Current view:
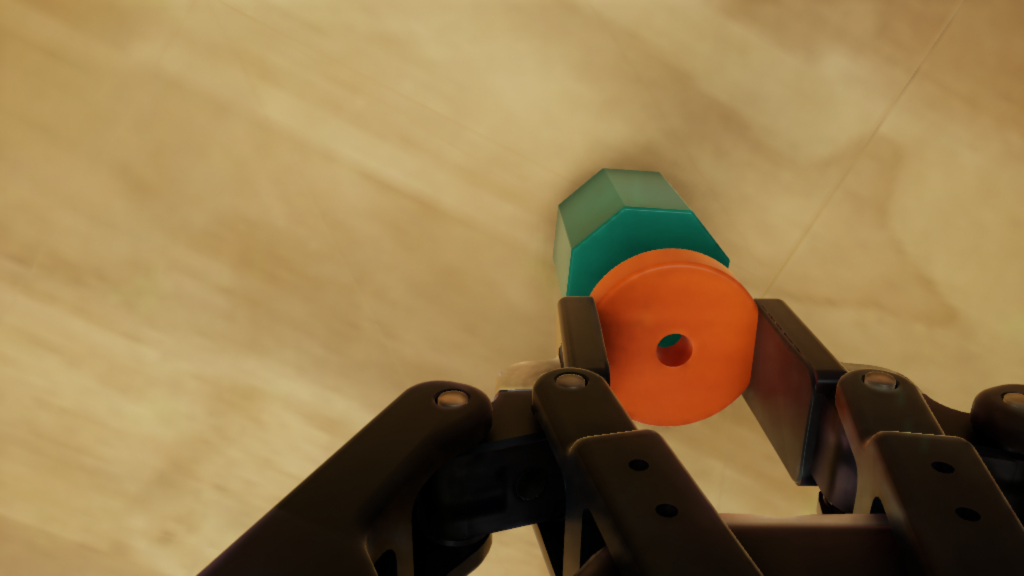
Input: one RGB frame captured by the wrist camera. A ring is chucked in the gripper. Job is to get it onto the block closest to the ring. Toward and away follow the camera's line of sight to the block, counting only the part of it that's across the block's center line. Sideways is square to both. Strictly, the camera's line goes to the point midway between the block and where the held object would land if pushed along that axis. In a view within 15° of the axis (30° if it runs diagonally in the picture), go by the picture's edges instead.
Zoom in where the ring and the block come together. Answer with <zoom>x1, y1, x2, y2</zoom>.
<zoom>460, 130, 800, 470</zoom>
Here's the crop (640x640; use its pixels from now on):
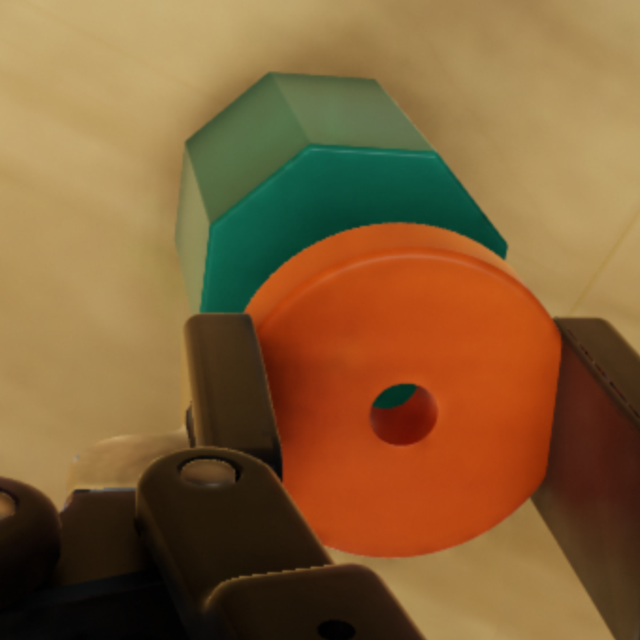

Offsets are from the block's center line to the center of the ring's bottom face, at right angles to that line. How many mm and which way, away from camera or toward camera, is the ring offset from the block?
3.0 mm away from the camera.

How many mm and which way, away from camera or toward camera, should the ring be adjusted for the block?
3.0 mm toward the camera.

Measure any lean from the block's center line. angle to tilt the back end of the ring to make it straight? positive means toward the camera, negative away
-1.9°

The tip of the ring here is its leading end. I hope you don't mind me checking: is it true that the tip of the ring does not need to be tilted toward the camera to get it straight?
No
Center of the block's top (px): (350, 293)
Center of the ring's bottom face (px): (385, 375)
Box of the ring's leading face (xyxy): [224, 220, 547, 518]
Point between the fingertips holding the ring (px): (387, 392)
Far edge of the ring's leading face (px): (449, 502)
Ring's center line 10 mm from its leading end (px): (403, 412)
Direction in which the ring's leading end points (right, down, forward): [-0.01, -0.35, 0.94]
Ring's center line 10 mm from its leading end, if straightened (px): (404, 414)
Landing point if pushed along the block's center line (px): (356, 315)
